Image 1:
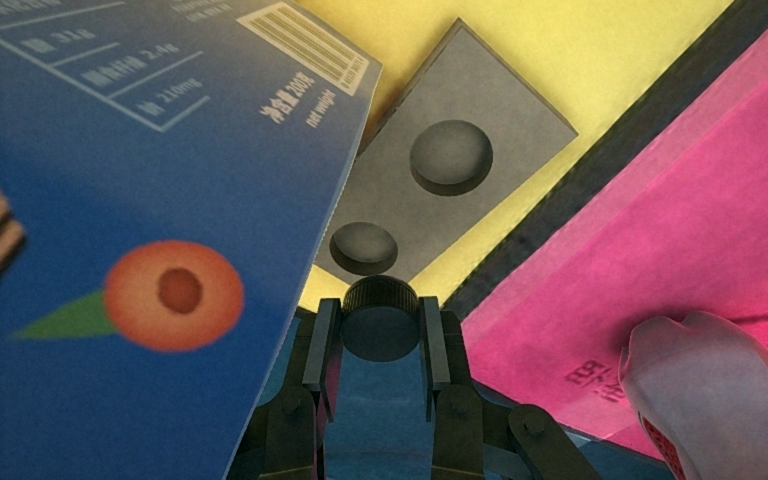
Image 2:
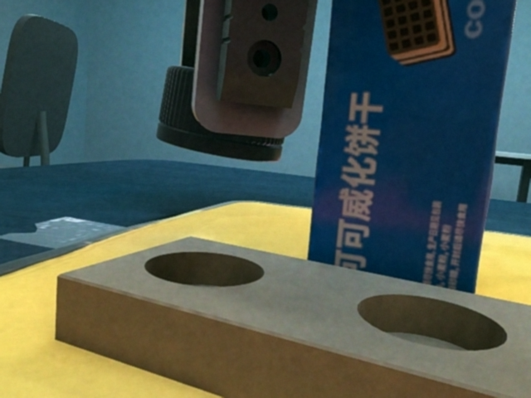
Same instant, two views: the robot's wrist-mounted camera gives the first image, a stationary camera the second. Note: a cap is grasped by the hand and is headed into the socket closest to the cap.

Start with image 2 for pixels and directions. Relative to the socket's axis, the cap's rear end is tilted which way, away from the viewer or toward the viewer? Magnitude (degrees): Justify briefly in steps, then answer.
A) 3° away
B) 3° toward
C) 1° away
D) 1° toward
If it were straight, the cap would be seen about 87° from end-on
It's seen about 84° from end-on
Its rear end leans 87 - 84 = 3° toward the viewer, so its leading end points away from the viewer
Final answer: B
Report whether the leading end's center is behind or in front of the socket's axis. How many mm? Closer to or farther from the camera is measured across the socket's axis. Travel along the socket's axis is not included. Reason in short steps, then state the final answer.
Image 2: leading end at [218, 148], socket at [205, 267]
Image 1: leading end at [381, 304], socket at [363, 250]
Let g be the gap along the axis, d the offset away from image 2's camera, and s the offset to the right in image 2
s ≈ 1.1 mm
In image 2 it looks 28.6 mm out along the axis: 0.96 g + 0.28 d = 28.6
In image 1 it looks 11.2 mm across the axis (right is positive): -1.0 d - 0.07 s = 11.2
Solving: g = 33.1 mm, d = -11.3 mm
Final answer: in front, 11.3 mm
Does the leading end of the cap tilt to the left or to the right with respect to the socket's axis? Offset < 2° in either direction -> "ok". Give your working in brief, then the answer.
Leading end at [218, 148]
10 mm back along its center line: [226, 107]
If it were straight, that would be at [222, 106]
The difference has a component of 4.2 px to the right
At about 4.21 px/mm, that's 4.2 / 4.21 = 1.0 mm
Its rear end leans asin(1.0 / 10) = 6° that way, so its leading end points to the left
Final answer: left
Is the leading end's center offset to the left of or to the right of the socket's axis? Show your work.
Leading end at [218, 148], socket at [205, 267]
Gap along the axis ≈ 33.1 mm
Pushed straight in, it lands at [208, 280]
Its miss has a component of 4.1 px to the right
Scale that way ≈ 3.84 px/mm
Offset = 4.1 / 3.84 = 1.1 mm
Final answer: right
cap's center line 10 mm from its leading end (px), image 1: [380, 322]
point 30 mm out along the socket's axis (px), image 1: [354, 296]
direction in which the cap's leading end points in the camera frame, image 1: [0.02, -0.53, 0.85]
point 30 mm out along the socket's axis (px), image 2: [213, 157]
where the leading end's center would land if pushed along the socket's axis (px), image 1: [387, 252]
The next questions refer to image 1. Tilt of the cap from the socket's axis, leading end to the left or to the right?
left
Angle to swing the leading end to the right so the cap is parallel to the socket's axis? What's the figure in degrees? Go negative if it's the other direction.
3
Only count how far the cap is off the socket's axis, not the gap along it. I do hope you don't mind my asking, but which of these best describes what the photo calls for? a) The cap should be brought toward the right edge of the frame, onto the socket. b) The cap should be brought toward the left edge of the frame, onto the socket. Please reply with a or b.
b
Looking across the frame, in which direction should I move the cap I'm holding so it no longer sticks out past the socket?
To the left.
